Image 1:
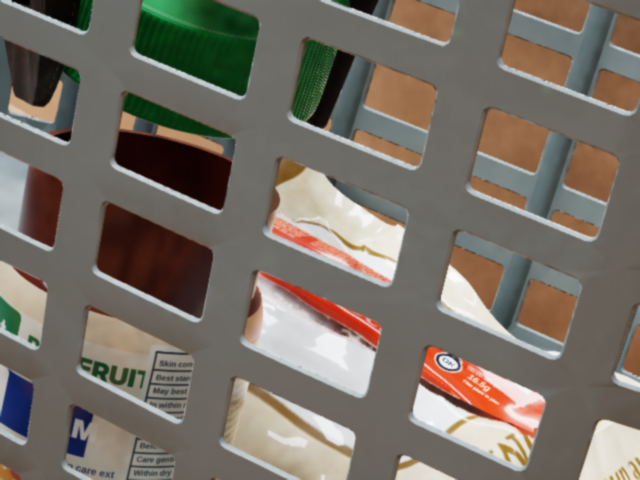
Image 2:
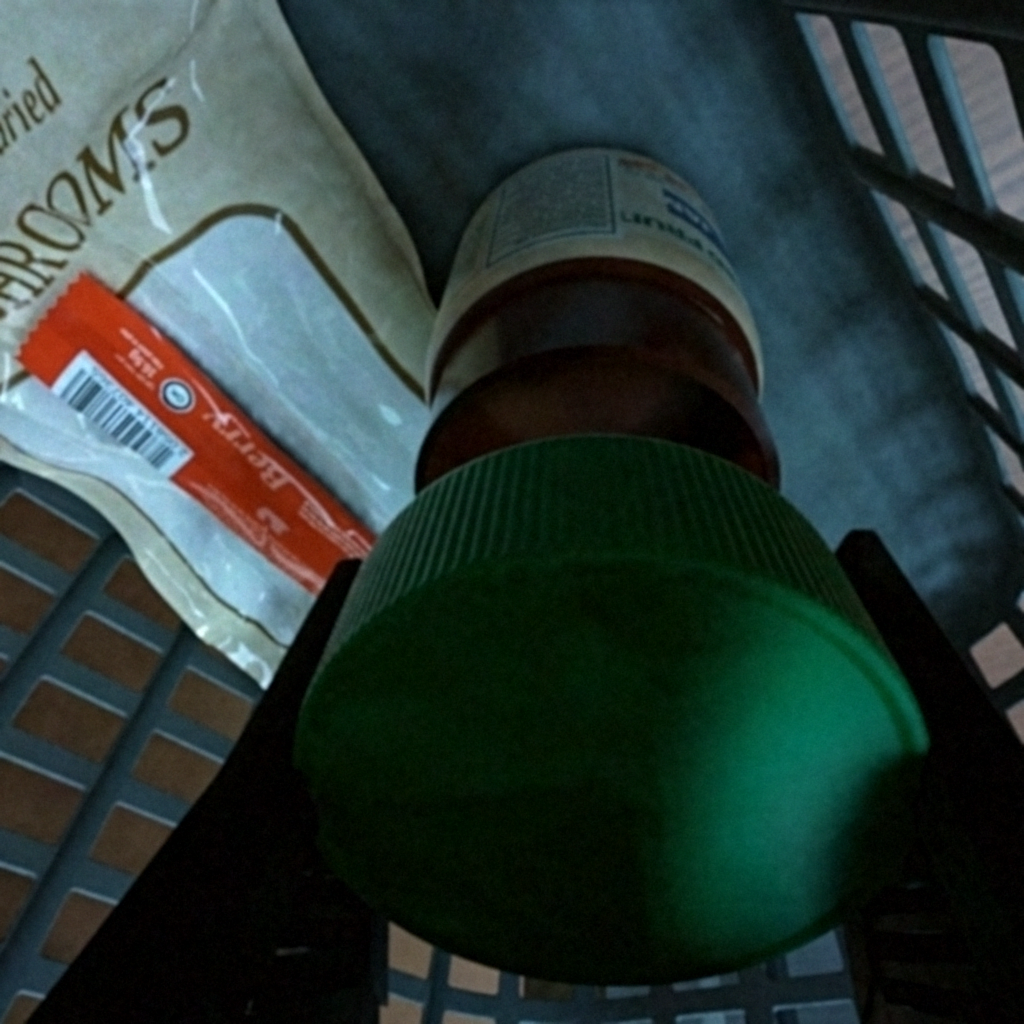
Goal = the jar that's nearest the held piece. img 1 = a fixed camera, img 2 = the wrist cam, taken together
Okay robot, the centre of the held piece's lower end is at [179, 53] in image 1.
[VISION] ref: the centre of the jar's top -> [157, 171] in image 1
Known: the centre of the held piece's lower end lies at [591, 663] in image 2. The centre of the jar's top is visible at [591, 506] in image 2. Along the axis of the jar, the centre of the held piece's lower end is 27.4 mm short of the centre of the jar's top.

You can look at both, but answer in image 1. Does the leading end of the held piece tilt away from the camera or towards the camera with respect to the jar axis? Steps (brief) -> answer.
If it were straight, the held piece would be seen about 75° from end-on
It's seen about 61° from end-on
Its tail end leans 75 - 61 = 14° towards the camera, so its leading end points away from the camera
Answer: Away

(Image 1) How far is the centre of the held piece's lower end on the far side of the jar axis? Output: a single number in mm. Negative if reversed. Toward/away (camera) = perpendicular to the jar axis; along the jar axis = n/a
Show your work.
Image 1: leading end at [179, 53], jar at [157, 171]
Image 2: leading end at [591, 663], jar at [591, 506]
Let g be the gap along the axis, d the offset away from image 1's camera, and s the offset to the right in image 1
s ≈ -1.1 mm
In image 1 it looks 27.2 mm out along the axis: 0.95 g + 0.32 d = 27.2
In image 2 it looks 21.5 mm out along the axis: 0.67 g + 0.68 d - 0.3 s = 21.5
Solving: g = 27.2 mm, d = 4.4 mm
Answer: 4.4

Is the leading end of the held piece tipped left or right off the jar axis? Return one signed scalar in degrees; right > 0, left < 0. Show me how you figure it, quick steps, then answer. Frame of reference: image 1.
Leading end at [179, 53]
10 mm back along its center line: [191, 16]
If it were straight, that would be at [188, 11]
The difference has a component of 3.8 px right
At about 4.44 px/mm, that's 3.8 / 4.44 = 0.9 mm
Its tail end leans asin(0.9 / 10) = 5° that way, so its leading end points left
Answer: -5
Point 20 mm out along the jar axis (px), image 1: [175, 89]
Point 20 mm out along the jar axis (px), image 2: [594, 601]
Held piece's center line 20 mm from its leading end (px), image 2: [597, 782]
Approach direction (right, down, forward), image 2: [0.06, -0.68, 0.73]
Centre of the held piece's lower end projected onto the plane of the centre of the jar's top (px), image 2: [588, 524]
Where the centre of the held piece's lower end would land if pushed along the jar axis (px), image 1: [154, 164]
